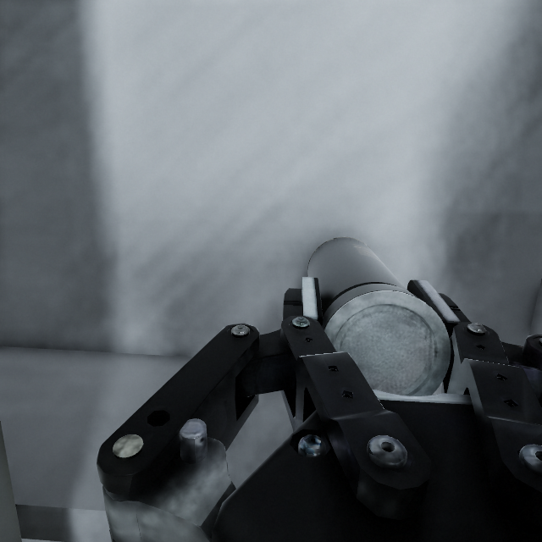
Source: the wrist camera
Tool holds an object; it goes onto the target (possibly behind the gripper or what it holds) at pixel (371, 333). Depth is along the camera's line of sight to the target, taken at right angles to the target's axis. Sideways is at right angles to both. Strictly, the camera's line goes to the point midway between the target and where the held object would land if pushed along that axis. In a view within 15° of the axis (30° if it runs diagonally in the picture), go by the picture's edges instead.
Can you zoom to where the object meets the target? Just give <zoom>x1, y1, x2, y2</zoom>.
<zoom>240, 230, 480, 470</zoom>
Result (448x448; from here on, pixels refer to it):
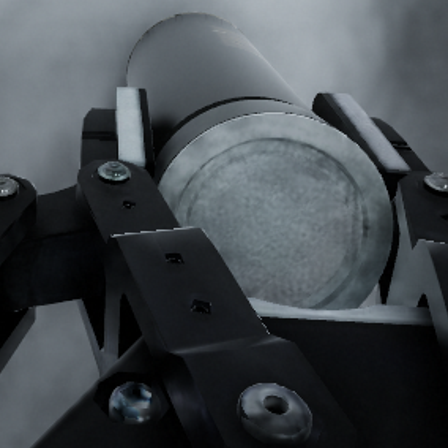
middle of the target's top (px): (245,193)
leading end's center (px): (253,207)
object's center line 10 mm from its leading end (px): (265,226)
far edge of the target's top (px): (282,277)
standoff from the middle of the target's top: 10.8 mm
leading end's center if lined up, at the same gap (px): (256,217)
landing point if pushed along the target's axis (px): (243,183)
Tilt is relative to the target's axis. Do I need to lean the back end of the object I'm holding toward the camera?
No.
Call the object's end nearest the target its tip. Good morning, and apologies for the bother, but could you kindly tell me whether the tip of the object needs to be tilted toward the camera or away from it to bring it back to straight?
Toward
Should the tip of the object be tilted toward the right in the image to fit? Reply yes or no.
yes
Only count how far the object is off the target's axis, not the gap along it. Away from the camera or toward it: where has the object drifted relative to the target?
Toward it
